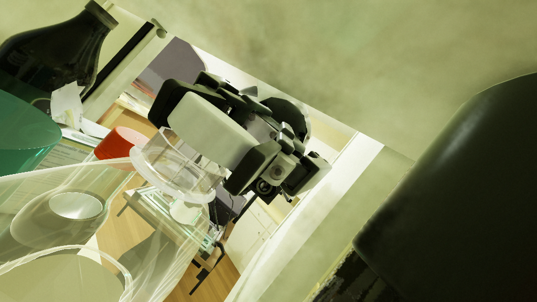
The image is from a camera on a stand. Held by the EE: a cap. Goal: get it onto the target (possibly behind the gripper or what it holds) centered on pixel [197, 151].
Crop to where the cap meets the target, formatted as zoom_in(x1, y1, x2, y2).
zoom_in(130, 90, 290, 250)
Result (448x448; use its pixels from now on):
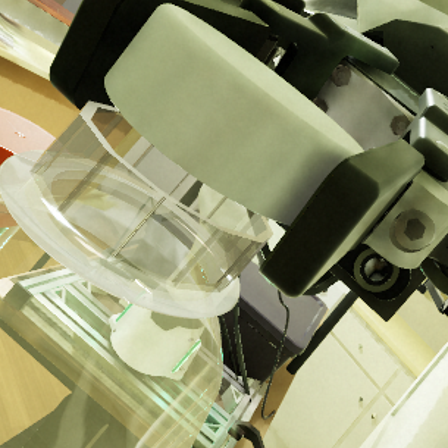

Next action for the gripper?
Swing the cap's top 3° right and 6° to the far side, pivoting on its bottom. Shift the cap 2.5 mm left. Then guide it straight on.

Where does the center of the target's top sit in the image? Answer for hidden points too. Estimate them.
[188, 172]

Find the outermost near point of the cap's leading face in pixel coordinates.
[203, 184]

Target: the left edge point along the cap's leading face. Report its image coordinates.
[115, 71]

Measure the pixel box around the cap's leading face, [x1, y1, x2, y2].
[103, 71, 324, 229]

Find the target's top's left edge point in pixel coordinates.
[89, 101]

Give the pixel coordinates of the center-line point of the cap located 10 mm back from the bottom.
[264, 103]

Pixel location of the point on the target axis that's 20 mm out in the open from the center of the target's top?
[268, 79]

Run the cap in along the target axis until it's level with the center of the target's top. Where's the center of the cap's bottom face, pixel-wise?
[202, 180]
